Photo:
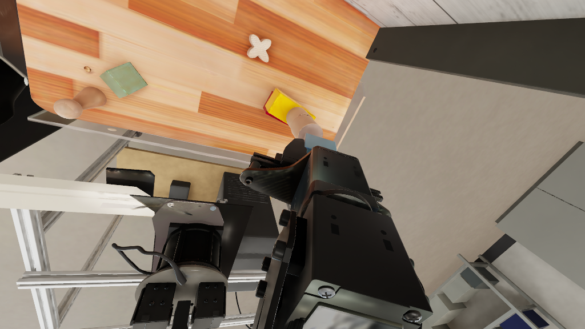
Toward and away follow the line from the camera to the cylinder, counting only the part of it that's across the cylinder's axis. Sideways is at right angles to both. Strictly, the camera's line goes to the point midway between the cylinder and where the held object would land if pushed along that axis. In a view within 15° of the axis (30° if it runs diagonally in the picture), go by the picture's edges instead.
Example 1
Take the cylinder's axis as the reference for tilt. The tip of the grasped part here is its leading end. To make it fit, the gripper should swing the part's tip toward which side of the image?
Left

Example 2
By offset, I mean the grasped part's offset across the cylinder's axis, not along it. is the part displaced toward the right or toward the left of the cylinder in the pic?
toward the left

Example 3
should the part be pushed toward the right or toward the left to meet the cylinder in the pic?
toward the right

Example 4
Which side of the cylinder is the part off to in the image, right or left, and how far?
Left, 5.0 mm
